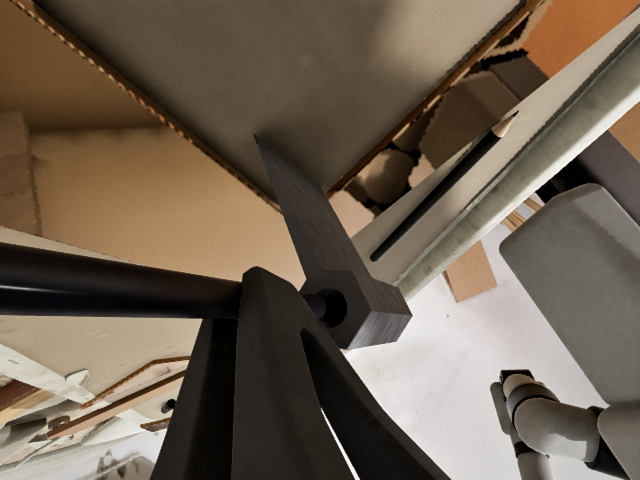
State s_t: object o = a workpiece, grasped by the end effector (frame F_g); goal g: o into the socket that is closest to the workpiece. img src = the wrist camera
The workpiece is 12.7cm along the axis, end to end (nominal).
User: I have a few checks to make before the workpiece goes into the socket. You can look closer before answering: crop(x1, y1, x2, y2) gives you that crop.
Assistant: crop(260, 250, 360, 350)
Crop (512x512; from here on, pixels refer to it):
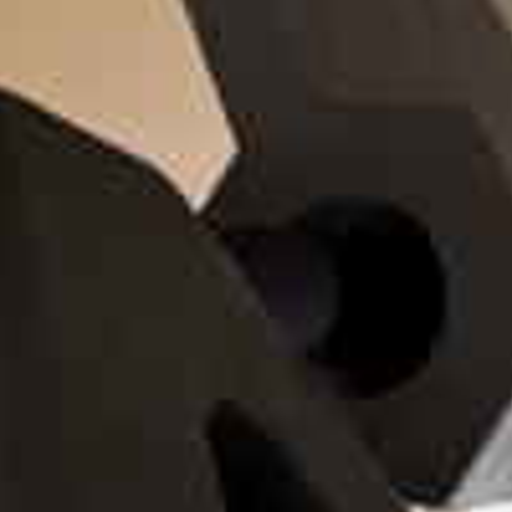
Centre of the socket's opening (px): (351, 296)
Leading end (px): (287, 295)
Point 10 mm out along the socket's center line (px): (274, 288)
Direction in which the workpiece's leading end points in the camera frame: [0.41, 0.20, 0.89]
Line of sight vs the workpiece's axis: 25°
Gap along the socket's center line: 2.2 mm
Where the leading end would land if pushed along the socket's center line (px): (304, 296)

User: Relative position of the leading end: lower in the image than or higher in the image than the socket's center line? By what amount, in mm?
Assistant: 0.3 mm lower

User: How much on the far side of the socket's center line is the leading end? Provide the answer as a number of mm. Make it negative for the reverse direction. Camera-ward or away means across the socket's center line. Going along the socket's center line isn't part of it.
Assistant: 2.9

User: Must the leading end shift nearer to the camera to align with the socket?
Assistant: Yes
